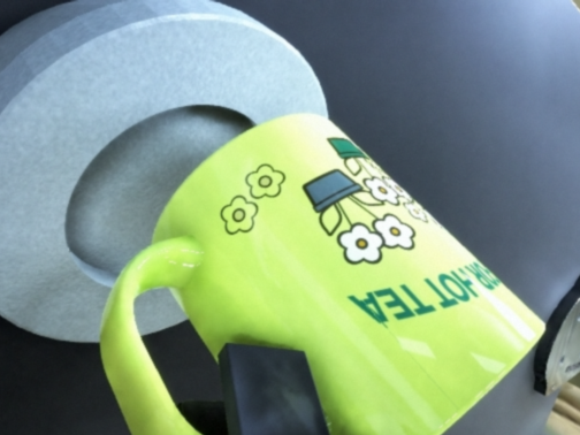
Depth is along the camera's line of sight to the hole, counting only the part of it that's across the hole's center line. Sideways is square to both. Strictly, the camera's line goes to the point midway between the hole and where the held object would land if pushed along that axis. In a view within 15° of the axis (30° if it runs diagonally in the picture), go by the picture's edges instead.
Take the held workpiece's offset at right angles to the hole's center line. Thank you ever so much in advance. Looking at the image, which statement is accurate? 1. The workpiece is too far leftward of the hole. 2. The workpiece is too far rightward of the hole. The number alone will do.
2
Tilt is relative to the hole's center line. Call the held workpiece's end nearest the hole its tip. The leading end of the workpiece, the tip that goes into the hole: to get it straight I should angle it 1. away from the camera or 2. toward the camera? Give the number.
1
